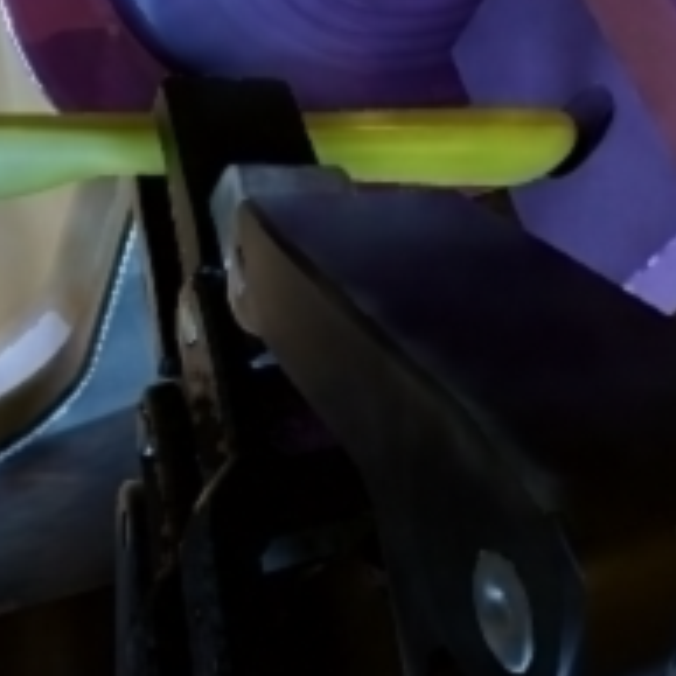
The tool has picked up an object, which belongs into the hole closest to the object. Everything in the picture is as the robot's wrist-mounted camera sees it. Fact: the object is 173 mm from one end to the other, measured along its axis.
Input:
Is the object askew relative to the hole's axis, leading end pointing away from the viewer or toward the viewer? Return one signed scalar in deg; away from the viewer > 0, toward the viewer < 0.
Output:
-1
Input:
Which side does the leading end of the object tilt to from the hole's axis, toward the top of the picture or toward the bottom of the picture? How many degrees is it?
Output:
1 degree down
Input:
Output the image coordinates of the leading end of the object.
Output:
x=566, y=147
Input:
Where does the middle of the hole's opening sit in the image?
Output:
x=575, y=131
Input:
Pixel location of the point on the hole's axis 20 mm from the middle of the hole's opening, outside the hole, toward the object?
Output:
x=499, y=131
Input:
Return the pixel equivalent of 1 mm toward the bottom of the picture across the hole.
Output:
4.7
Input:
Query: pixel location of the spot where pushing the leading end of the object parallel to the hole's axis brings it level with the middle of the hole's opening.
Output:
x=571, y=147
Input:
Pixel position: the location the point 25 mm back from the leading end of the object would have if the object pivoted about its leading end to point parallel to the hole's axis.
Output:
x=468, y=148
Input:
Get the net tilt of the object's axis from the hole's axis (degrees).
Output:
1
